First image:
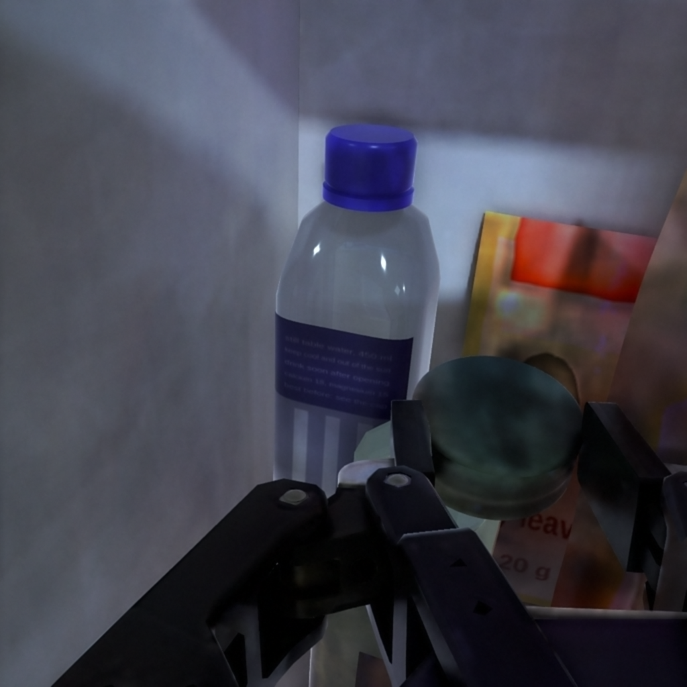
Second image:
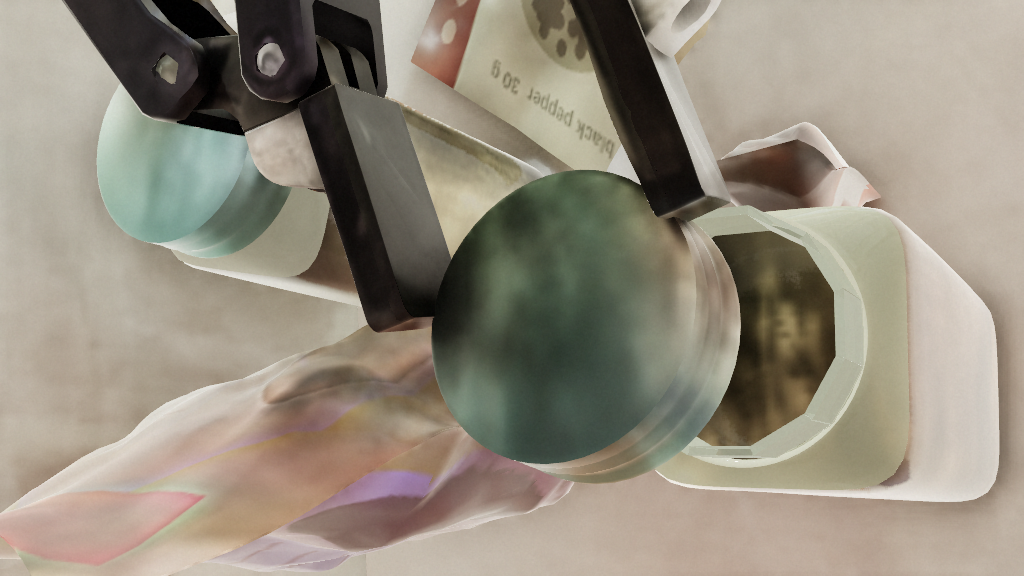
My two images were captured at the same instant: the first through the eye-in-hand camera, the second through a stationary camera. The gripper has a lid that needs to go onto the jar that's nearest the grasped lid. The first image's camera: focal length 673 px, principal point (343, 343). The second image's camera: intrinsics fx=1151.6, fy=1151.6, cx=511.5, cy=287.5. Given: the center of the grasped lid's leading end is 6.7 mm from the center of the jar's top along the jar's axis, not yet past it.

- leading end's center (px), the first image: (486, 451)
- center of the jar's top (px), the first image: (424, 459)
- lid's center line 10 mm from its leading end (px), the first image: (492, 425)
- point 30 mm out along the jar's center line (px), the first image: (436, 366)
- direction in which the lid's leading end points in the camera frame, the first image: [-0.03, 0.79, 0.62]
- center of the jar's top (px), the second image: (718, 329)
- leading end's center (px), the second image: (604, 338)
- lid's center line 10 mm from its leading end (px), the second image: (573, 320)
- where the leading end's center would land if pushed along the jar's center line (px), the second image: (622, 343)
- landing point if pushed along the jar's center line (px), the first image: (482, 471)
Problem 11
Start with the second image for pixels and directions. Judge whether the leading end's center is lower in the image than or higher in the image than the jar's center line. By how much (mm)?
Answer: lower, 6.7 mm
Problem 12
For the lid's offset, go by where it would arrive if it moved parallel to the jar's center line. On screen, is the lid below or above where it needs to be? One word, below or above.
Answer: below
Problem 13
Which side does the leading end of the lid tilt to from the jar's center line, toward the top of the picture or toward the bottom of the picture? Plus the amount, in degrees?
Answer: down, 7°
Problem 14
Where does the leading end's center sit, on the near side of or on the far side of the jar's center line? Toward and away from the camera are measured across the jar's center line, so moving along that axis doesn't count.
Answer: far side
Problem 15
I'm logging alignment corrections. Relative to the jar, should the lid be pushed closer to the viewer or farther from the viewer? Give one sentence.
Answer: It should be pushed closer to the viewer.
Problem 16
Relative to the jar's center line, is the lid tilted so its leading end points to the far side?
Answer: no
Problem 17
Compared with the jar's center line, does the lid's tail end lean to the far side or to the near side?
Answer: far side
